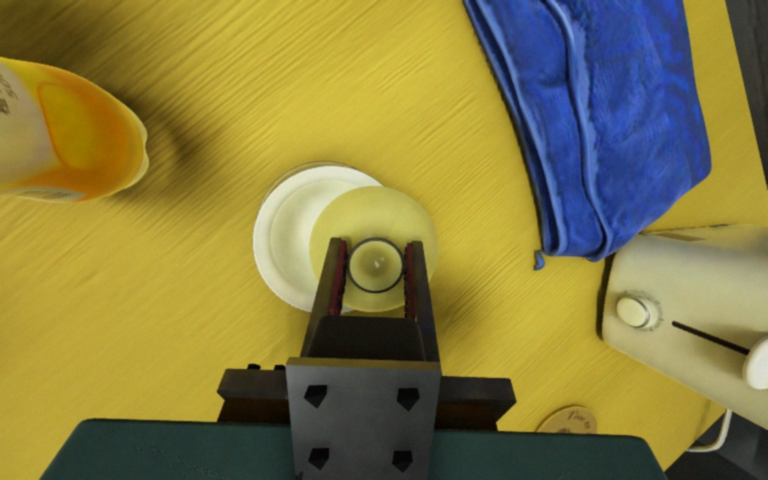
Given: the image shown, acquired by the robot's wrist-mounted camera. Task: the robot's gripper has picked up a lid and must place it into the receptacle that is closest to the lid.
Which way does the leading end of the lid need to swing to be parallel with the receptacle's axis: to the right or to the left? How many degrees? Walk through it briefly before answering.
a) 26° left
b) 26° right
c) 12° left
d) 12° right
Leading end at x=374, y=251
30 mm back along its center line: x=375, y=265
If it were straight, that would be at x=388, y=266
The difference has a component of 12.3 px to the left
At about 2.01 px/mm, that's 12.3 / 2.01 = 6.1 mm
Its back end leans asin(6.1 / 30) = 12° that way, so its leading end points to the right
=> c
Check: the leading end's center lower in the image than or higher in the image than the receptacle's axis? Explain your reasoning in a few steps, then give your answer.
Leading end at x=374, y=251, receptacle at x=334, y=243
Gap along the axis ≈ 9.7 mm
Pushed straight in, it lands at x=371, y=247
Its miss has a component of 5.8 px toward the bottom of the picture
Scale that way ≈ 1.62 px/mm
Offset = 5.8 / 1.62 = 3.6 mm
=> lower
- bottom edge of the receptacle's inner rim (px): x=337, y=311
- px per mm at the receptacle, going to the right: 1.7
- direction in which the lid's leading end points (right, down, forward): [-0.05, -0.20, 0.98]
